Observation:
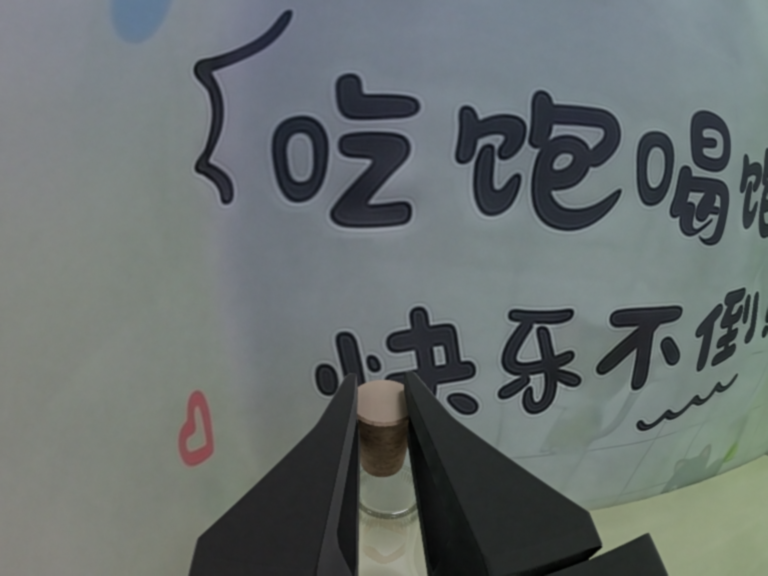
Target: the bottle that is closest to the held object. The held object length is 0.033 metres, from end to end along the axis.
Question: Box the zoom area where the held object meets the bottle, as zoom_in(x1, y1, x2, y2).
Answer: zoom_in(300, 360, 460, 520)
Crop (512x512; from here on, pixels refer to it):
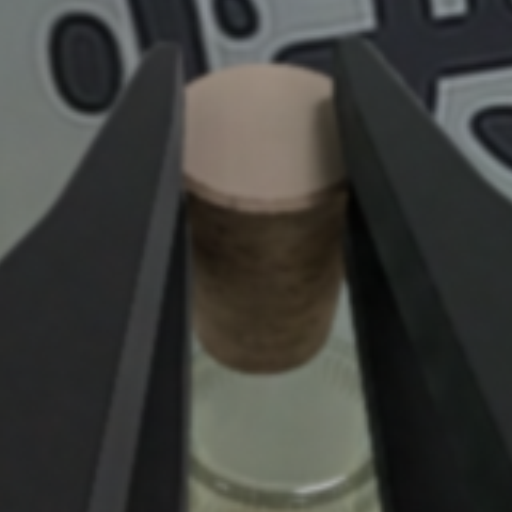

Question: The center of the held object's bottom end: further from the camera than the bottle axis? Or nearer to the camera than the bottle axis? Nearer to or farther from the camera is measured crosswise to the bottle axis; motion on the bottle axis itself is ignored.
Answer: further

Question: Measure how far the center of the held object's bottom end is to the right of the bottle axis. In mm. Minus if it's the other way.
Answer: -3

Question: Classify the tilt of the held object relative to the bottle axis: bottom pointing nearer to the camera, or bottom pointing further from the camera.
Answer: further

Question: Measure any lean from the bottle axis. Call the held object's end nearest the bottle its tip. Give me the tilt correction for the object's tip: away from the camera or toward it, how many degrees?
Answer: Toward the camera, 1.8°
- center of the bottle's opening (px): [282, 405]
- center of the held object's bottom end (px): [262, 325]
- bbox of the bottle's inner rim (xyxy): [186, 335, 377, 482]
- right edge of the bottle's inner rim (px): [378, 406]
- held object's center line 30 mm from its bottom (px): [266, 151]
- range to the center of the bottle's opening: 13.0 cm
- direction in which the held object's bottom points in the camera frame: [-0.02, 0.92, 0.38]
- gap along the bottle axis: 2 mm
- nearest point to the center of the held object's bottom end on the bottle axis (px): [282, 396]
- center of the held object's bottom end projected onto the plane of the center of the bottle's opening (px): [261, 335]
